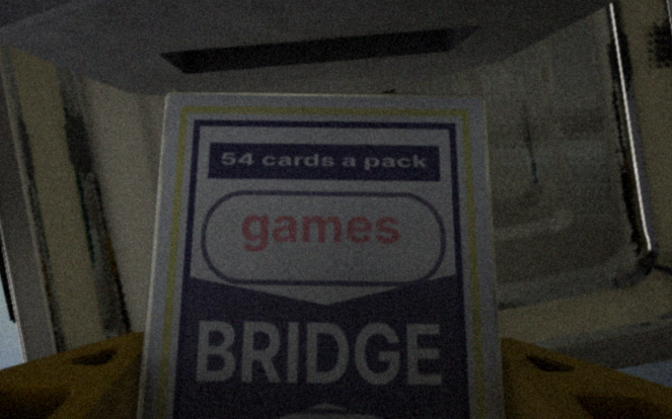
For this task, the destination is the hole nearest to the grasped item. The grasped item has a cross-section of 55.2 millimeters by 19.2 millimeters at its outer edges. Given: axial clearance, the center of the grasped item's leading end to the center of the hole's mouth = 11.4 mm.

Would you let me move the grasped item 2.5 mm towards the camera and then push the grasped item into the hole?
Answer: No. That move goes the wrong way. Swing the grasped item's back end 5 deg right and 15 deg away from the camera, pivoting on its leading end. Move the grasped item 2.5 mm away from the camera. Then push it straight in.
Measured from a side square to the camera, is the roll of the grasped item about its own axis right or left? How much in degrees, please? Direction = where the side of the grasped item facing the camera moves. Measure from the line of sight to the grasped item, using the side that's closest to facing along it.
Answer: 0 deg
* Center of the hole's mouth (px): (319, 52)
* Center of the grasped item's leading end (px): (324, 109)
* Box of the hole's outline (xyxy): [157, 25, 483, 74]
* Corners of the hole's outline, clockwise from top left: (157, 53), (483, 25), (450, 51), (185, 74)
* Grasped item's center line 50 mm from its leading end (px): (320, 392)
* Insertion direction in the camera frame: [-0.09, -1.00, -0.02]
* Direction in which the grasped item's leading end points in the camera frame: [0.01, -0.97, 0.23]
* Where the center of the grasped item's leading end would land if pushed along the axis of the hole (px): (318, 49)
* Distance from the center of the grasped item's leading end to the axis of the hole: 2.5 mm
